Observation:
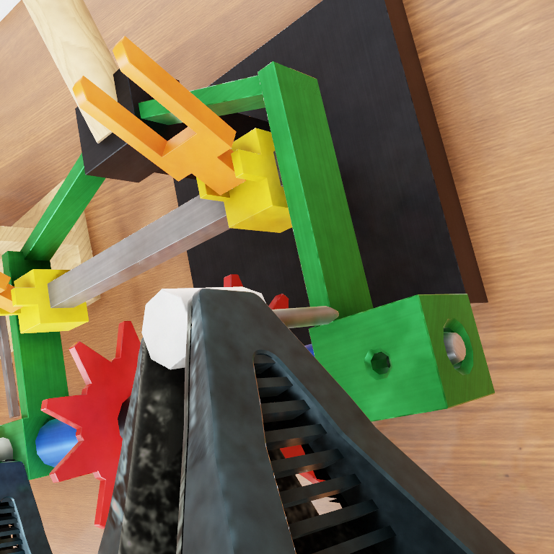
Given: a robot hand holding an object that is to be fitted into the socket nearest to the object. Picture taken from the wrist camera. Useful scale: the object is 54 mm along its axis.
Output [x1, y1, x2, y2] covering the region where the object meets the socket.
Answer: [220, 180, 440, 400]
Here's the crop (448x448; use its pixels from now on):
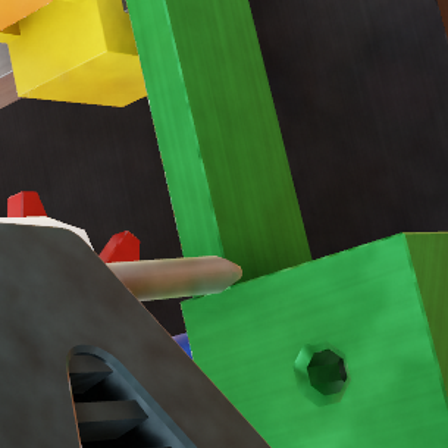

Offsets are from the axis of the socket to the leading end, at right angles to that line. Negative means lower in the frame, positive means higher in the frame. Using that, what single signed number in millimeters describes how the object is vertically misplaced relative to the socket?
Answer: +13.6 mm

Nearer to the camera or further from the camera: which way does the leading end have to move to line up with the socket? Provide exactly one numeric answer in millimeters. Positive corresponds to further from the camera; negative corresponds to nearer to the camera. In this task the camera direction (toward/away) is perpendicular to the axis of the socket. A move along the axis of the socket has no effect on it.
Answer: -4.0

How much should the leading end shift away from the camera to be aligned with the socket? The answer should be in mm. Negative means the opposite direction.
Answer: -4.0
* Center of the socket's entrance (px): [321, 373]
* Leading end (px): [237, 272]

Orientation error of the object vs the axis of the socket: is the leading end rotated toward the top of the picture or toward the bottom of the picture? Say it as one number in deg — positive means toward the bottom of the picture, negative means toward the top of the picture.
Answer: -1

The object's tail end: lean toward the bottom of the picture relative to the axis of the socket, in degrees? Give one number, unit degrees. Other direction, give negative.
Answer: 1
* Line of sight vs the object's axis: 36 degrees
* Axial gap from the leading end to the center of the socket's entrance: 9.6 mm
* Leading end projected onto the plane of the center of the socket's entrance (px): [281, 270]
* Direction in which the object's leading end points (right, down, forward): [0.67, -0.01, 0.75]
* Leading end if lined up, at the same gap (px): [278, 380]
